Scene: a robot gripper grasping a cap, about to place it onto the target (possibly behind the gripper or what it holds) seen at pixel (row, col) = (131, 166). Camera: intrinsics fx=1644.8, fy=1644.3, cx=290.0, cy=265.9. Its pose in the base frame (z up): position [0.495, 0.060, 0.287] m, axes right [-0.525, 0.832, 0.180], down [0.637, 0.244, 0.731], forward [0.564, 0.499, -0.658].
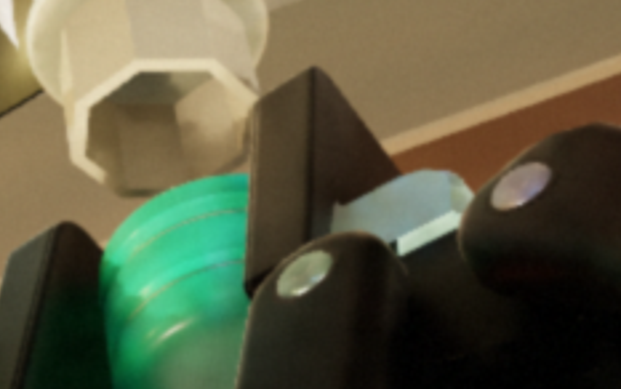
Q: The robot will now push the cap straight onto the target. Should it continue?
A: Not yet. Swing the cap's rear end 3° further from the camera, pivoting on its leading end. Move the cap 3.1 mm to the left and 6.5 mm nearer to the camera. Then guide it straight on.
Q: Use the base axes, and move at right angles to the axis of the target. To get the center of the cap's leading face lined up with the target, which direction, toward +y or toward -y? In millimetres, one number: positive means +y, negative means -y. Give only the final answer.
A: -6.5
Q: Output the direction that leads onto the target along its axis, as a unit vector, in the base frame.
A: [0.00, 0.00, -1.00]
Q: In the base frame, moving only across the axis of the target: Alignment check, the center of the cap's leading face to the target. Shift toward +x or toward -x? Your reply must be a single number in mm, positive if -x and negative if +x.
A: 3.2
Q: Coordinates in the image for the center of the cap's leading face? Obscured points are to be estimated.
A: (225, 267)
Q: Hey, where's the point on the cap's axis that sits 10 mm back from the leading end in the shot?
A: (241, 340)
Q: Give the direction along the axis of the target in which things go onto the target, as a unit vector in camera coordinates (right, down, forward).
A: [-0.18, -0.73, 0.66]
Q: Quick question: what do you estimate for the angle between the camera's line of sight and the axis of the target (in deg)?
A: 43°
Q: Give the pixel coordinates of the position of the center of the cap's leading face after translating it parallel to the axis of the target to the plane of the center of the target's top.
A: (205, 169)
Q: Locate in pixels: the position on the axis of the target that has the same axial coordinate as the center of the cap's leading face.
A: (185, 229)
